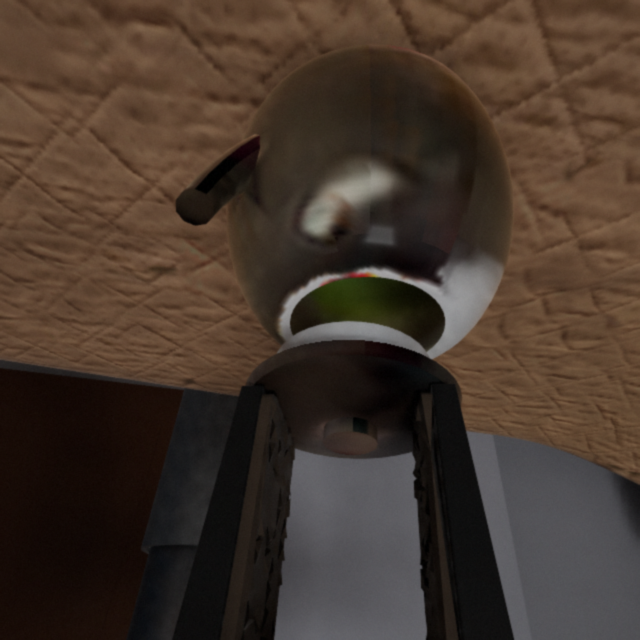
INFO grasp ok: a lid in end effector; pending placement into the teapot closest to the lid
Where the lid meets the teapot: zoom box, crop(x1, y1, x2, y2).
crop(230, 190, 530, 490)
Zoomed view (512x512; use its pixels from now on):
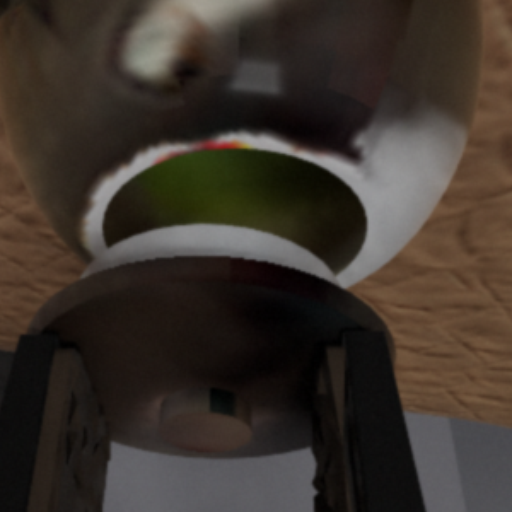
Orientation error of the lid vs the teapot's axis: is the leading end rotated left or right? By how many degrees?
0°
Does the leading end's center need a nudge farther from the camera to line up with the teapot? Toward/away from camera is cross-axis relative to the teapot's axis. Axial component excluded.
Yes
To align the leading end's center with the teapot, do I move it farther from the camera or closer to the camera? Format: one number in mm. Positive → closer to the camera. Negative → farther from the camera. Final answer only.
-5.1
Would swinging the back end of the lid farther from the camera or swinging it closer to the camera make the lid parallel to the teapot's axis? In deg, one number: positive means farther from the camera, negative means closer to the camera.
4
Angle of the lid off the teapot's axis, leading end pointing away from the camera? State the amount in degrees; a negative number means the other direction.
4
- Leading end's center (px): x=207, y=309
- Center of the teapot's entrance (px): x=232, y=236
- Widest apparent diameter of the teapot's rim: 265 px
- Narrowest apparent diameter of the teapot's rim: 156 px
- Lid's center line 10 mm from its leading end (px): x=206, y=376
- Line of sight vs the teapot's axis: 54°
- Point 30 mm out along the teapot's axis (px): x=234, y=428
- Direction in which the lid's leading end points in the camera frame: [0.07, -0.76, 0.65]
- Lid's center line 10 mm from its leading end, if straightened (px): x=206, y=378
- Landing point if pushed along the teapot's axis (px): x=209, y=216
